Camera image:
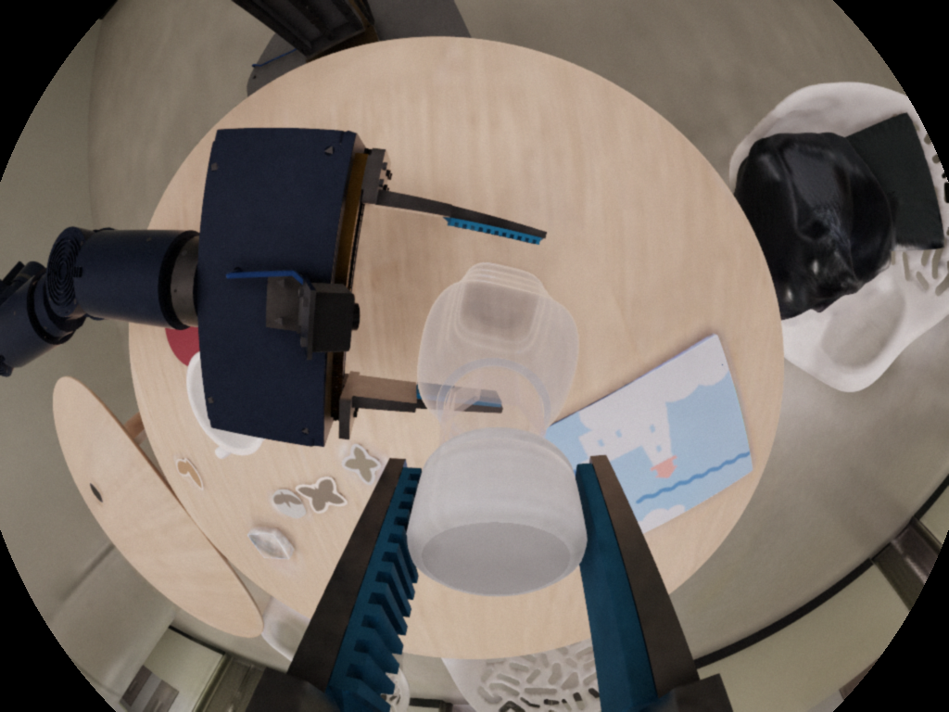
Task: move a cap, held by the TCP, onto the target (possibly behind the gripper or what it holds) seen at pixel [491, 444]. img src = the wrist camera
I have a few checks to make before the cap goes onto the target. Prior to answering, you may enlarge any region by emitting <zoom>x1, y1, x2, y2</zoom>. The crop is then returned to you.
<zoom>350, 330, 660, 640</zoom>
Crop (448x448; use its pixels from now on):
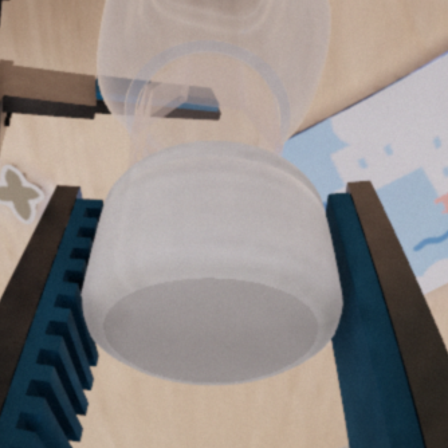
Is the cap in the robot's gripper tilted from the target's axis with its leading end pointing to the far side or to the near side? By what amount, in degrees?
Near side, 7 degrees
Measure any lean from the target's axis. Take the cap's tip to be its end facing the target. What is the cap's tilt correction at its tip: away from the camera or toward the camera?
The tip needs 7° away from the camera.
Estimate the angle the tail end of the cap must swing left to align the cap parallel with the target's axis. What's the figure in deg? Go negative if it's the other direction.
1
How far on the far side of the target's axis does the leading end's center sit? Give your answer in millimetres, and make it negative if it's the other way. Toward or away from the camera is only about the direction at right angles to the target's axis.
1.5
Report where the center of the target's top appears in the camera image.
[203, 166]
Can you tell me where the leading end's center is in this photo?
[213, 216]
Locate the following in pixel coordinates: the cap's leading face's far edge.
[209, 278]
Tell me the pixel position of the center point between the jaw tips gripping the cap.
[213, 234]
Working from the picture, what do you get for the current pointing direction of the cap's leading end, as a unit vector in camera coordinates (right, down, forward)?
[0.06, -0.43, 0.90]
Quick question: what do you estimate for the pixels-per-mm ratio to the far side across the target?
4.9
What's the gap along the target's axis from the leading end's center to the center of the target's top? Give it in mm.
11.7 mm
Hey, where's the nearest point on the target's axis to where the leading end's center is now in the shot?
[200, 207]
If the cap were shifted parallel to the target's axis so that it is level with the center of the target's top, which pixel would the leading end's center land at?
[214, 174]
